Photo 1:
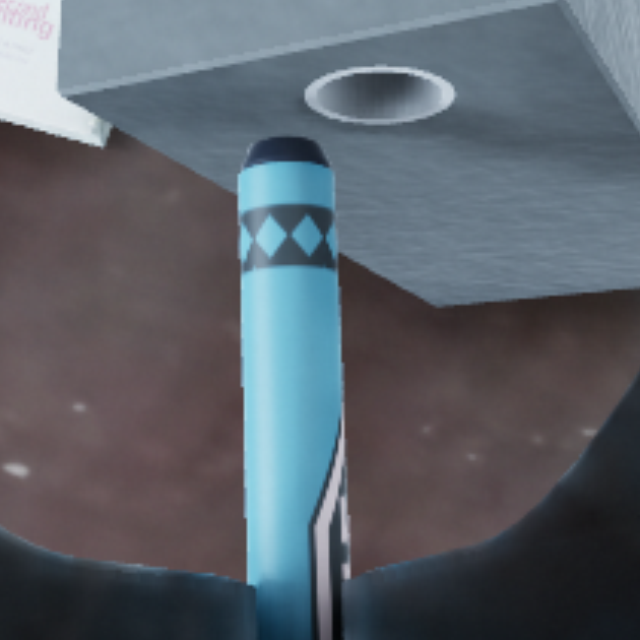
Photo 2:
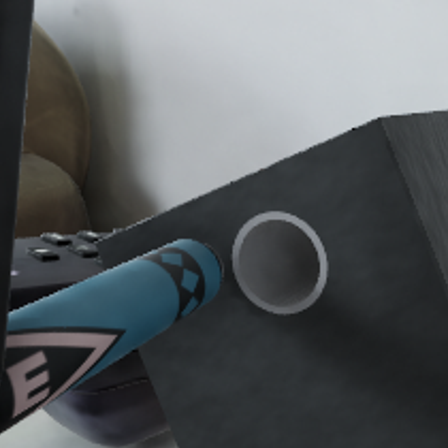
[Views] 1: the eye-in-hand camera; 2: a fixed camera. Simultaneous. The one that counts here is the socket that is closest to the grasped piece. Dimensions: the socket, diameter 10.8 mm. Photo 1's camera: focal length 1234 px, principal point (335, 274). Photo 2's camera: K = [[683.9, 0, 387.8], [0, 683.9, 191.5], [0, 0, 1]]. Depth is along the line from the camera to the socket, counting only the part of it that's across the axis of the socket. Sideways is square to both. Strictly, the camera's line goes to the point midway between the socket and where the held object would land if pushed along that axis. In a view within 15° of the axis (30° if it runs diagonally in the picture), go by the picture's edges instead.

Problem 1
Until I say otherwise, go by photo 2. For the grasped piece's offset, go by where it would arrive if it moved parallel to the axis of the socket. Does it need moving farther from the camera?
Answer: No.
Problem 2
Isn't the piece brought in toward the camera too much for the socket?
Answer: No
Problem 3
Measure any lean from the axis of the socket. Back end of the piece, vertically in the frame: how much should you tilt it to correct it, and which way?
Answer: 3°, up
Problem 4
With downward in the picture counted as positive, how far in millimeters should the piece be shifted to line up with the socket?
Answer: +4 mm
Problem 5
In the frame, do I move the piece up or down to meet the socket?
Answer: down
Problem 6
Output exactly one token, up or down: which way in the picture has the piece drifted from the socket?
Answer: up
